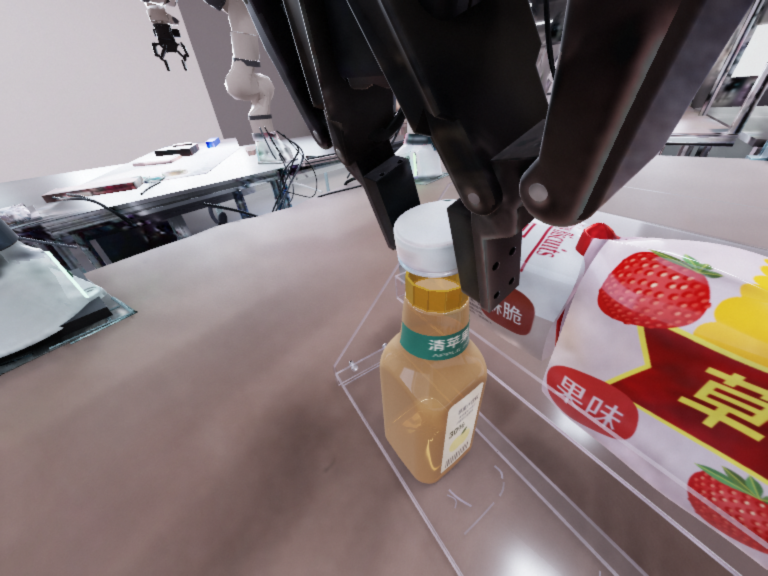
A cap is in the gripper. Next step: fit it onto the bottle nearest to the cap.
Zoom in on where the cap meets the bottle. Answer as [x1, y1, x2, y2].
[350, 190, 500, 340]
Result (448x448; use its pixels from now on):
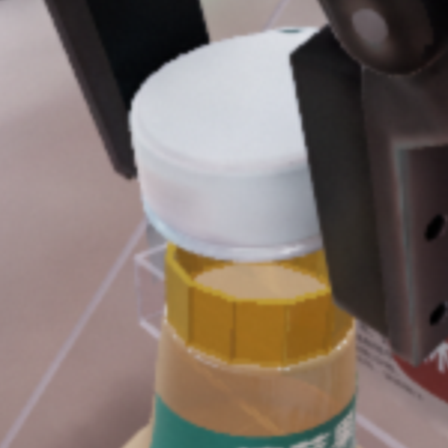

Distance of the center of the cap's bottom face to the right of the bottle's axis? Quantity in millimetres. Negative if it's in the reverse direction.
-0.7

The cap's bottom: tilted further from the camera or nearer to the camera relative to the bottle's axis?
further

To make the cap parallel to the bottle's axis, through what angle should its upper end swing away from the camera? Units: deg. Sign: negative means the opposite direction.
10

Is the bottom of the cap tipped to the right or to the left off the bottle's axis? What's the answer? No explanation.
right

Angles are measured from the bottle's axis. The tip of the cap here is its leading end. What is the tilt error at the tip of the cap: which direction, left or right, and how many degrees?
Right, 6°
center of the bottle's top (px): (261, 249)
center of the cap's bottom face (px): (261, 183)
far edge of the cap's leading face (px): (263, 117)
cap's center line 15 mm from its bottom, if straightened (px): (266, 95)
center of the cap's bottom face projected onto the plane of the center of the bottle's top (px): (257, 247)
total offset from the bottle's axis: 0.8 mm
